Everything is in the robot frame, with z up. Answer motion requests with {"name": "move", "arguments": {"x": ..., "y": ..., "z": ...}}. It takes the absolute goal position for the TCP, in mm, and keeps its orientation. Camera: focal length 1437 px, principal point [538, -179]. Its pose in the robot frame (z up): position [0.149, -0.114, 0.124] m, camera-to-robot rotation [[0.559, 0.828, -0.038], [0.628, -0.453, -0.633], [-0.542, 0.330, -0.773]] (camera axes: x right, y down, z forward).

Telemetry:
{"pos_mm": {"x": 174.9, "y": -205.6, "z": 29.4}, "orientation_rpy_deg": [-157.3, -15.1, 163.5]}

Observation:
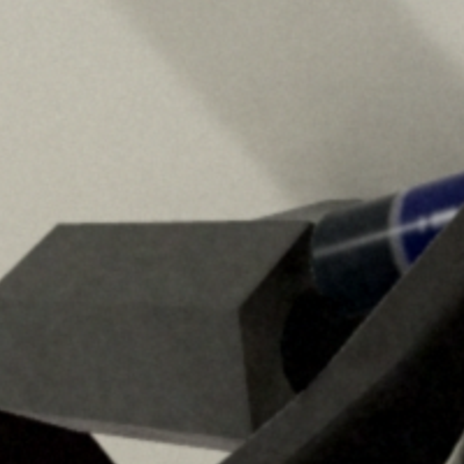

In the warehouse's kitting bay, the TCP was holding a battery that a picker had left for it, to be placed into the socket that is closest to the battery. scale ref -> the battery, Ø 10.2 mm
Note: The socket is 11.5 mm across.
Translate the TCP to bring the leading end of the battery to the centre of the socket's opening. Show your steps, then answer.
Now at {"x": 174.9, "y": -205.6, "z": 29.4}
Move by {"x": 6.1, "y": -5.3, "z": 2.0}
x: 174.9 + 6.1 = 181.0
y: -205.6 - 5.3 = -210.9
z: 29.4 + 2.0 = 31.4
Answer: {"name": "move", "arguments": {"x": 181.0, "y": -210.9, "z": 31.4}}
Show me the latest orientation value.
[-157.3, -15.1, 163.5]
